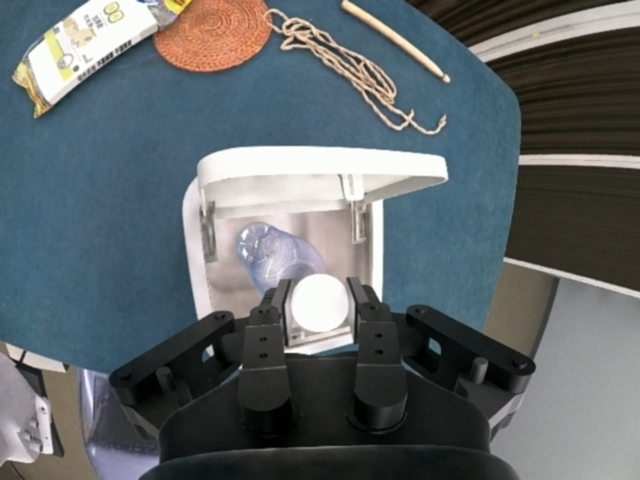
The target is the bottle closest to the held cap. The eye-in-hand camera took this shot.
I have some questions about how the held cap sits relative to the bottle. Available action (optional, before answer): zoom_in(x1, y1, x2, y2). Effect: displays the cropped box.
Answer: zoom_in(260, 200, 390, 330)
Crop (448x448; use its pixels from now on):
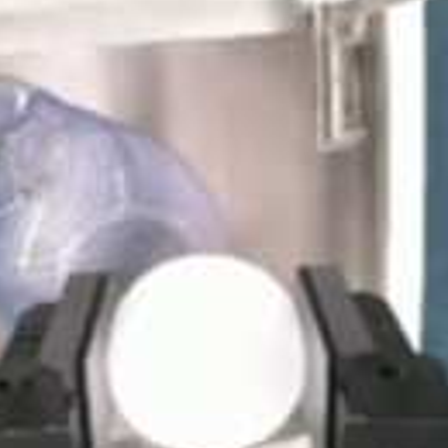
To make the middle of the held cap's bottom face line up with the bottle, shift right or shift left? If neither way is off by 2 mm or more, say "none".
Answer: none
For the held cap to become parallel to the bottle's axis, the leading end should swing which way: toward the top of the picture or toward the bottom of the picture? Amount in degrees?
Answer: down, 2°
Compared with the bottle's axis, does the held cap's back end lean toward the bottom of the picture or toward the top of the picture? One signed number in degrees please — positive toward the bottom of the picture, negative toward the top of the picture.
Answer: 2
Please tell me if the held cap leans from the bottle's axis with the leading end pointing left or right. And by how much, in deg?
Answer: right, 22°
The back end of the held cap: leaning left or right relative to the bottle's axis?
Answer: left
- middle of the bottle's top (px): (133, 280)
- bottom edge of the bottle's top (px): (135, 352)
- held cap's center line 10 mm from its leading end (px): (206, 370)
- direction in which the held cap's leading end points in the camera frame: [-0.01, -0.21, 0.98]
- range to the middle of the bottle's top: 18.8 cm
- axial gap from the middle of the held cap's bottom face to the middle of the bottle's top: 35.3 mm
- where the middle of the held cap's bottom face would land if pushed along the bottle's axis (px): (136, 282)
